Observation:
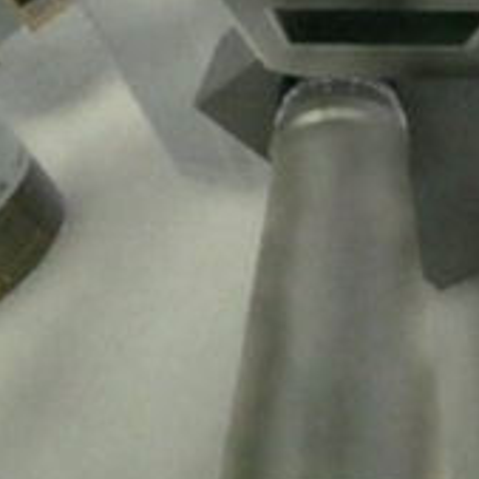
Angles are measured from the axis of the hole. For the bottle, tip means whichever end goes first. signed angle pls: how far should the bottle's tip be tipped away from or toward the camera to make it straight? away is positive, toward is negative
+5.6°
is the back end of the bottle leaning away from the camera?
yes
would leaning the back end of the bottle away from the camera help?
no
